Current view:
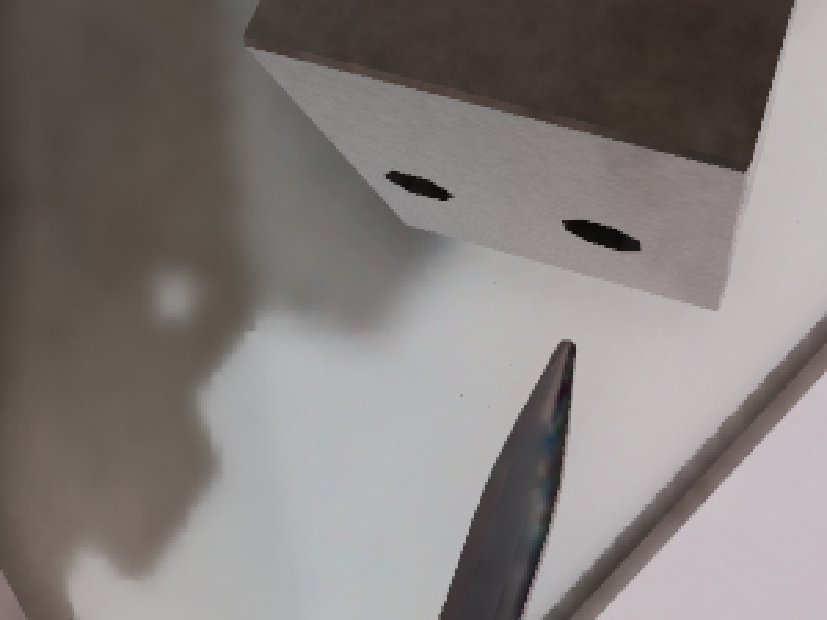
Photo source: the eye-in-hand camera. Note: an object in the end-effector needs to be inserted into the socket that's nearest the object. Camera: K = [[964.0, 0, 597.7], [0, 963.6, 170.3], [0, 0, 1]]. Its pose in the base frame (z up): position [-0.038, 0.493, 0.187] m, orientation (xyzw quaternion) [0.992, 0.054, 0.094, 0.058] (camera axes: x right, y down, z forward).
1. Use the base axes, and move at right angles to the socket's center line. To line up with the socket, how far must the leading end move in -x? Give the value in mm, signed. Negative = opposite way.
-1

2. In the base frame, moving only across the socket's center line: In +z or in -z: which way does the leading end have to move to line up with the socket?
-z

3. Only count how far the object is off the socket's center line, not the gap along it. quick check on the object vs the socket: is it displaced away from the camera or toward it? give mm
toward the camera, 4 mm

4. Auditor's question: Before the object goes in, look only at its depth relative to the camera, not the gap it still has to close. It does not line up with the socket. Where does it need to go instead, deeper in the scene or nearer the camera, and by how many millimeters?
Deeper in the scene, 4 mm

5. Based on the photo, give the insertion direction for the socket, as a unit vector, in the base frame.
[0.25, 0.90, -0.36]

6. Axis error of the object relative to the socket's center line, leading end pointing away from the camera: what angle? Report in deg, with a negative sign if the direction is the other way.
-2

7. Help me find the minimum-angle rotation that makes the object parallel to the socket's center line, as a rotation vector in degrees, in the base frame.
[-2, 0, -1]

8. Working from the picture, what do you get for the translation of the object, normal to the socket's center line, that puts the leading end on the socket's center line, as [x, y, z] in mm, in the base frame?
[0.5, -1.4, -3.2]
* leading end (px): (569, 339)
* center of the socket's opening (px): (602, 236)
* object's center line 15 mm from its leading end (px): (522, 491)
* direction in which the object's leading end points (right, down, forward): [0.29, -0.92, 0.27]
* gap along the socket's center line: 12 mm
